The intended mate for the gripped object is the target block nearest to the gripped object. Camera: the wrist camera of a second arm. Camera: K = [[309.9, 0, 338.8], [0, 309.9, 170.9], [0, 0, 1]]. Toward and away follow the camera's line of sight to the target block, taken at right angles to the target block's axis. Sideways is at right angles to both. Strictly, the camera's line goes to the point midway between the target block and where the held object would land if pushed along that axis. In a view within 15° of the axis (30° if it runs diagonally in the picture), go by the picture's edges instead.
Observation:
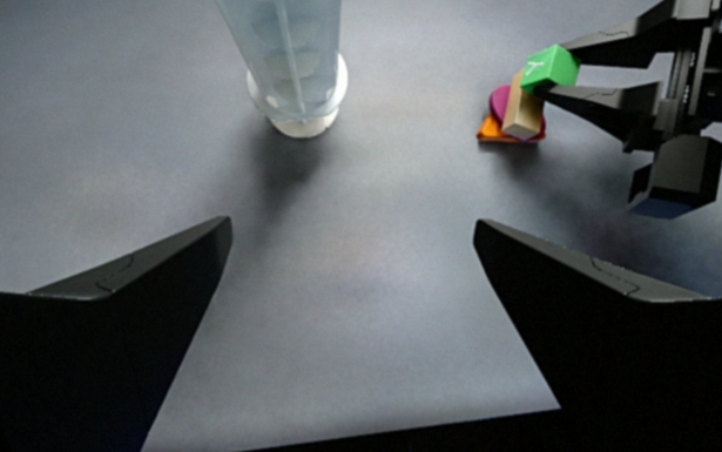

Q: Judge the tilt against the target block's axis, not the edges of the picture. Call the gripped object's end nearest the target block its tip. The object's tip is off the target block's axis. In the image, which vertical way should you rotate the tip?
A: Down
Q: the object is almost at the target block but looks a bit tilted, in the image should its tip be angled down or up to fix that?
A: its tip should be angled down.
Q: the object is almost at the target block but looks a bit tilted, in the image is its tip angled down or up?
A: its tip is angled up.
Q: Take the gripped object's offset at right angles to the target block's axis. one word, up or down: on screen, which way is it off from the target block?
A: up
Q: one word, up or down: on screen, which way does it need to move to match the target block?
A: down
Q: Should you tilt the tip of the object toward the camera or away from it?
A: away
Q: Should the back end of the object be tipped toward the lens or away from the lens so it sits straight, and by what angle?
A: Toward the lens, 6.7°
